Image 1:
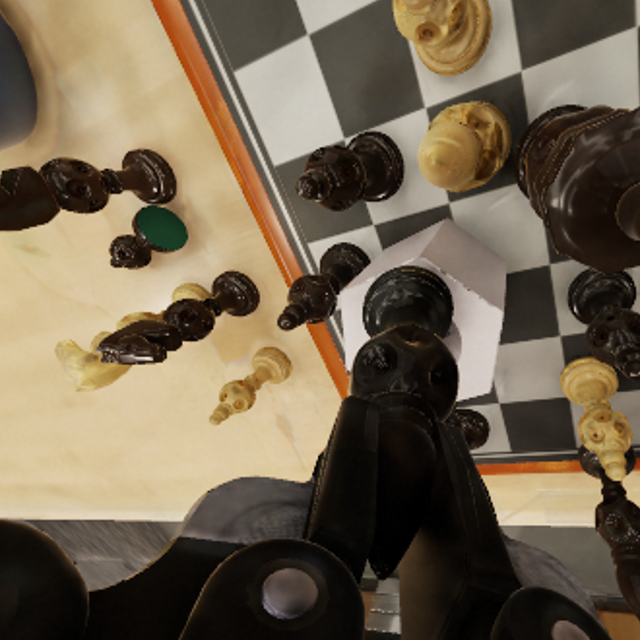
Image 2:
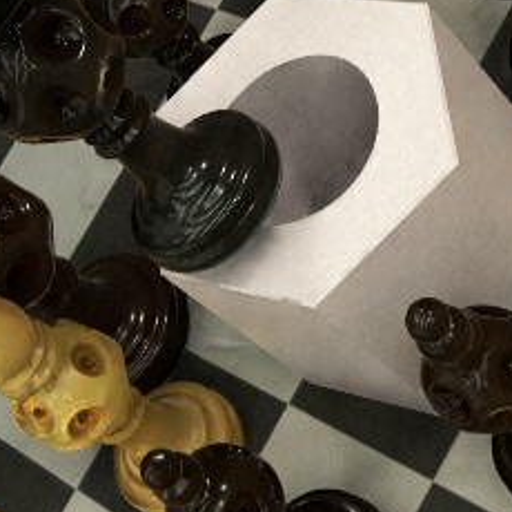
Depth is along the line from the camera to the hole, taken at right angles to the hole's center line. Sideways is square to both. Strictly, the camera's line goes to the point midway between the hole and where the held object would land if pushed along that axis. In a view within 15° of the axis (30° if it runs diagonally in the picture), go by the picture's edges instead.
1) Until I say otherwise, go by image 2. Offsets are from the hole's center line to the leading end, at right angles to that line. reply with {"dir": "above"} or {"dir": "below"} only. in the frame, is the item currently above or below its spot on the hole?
{"dir": "below"}
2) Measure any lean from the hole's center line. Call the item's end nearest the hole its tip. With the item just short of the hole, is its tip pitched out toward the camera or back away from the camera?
Out toward the camera
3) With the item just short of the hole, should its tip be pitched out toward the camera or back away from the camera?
Back away from the camera
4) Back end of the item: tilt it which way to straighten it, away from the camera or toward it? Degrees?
Toward the camera, 12°
